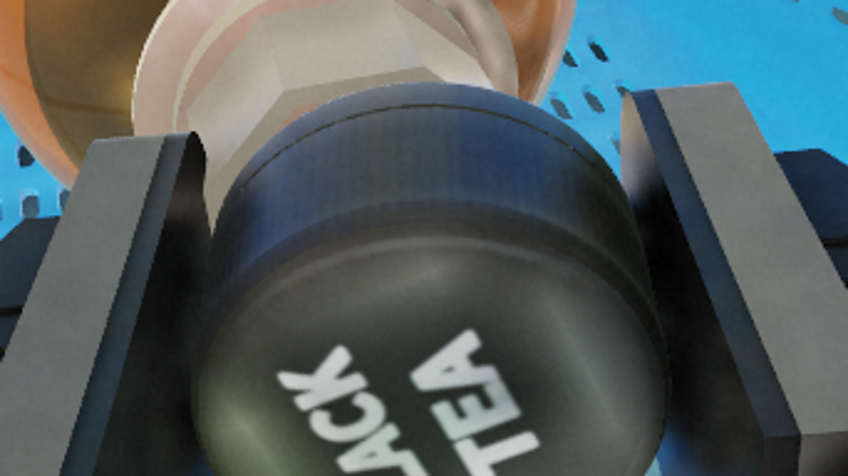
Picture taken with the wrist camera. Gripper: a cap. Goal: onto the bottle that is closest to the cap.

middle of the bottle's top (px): (369, 223)
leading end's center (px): (424, 273)
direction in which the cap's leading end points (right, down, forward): [0.02, -0.56, 0.83]
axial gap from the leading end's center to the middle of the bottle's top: 4 mm
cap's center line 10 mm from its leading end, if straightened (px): (459, 357)
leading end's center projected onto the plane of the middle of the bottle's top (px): (412, 244)
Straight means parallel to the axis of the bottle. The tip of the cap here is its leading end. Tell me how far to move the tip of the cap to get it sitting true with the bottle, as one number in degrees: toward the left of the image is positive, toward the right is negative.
11°
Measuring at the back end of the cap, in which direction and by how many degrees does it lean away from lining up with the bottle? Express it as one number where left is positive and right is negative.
+11°
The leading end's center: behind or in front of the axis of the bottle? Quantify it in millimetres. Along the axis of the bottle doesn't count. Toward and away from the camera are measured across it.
3 mm behind
